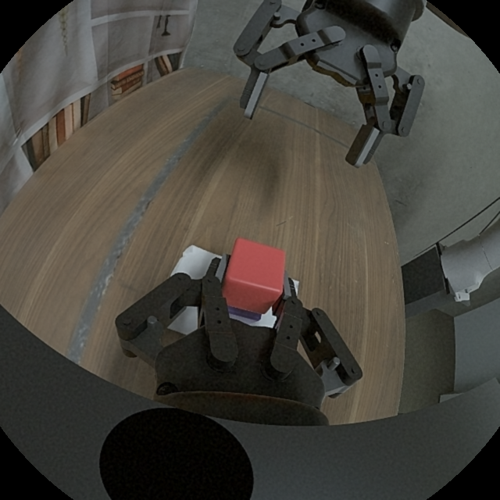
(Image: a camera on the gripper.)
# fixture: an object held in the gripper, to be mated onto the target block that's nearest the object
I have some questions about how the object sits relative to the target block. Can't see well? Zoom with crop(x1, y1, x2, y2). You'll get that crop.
crop(180, 230, 290, 340)
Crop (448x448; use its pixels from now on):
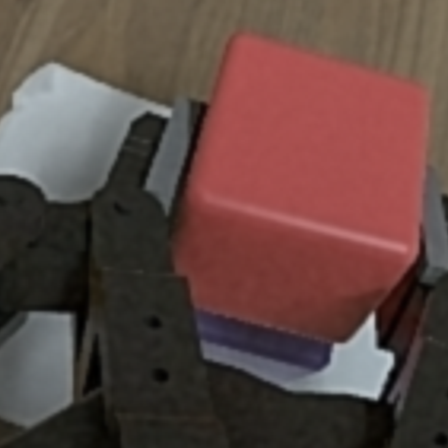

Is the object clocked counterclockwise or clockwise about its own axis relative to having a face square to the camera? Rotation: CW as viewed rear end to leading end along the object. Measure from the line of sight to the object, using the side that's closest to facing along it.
counterclockwise

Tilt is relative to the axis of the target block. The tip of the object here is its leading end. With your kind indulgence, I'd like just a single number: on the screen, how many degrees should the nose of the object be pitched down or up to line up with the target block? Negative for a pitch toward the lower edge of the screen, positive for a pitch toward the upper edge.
+12°

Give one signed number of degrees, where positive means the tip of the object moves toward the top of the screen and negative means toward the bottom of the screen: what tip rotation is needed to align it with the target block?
12

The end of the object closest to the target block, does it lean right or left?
It leans right.

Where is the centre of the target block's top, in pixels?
x=265, y=265

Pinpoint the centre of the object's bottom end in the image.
x=269, y=243

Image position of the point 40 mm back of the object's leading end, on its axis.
x=319, y=139

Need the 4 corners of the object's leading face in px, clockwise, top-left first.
x=199, y=146, x=367, y=192, x=346, y=349, x=157, y=300

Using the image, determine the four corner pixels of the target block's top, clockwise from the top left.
x=204, y=163, x=359, y=212, x=329, y=368, x=161, y=321

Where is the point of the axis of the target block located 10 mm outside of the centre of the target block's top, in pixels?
x=277, y=254

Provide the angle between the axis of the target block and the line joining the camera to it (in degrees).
21°

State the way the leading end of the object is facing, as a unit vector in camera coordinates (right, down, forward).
[-0.24, 0.62, 0.74]

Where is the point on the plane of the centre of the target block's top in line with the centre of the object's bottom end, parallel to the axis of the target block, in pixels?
x=253, y=260

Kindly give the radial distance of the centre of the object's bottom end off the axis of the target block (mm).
3.1 mm
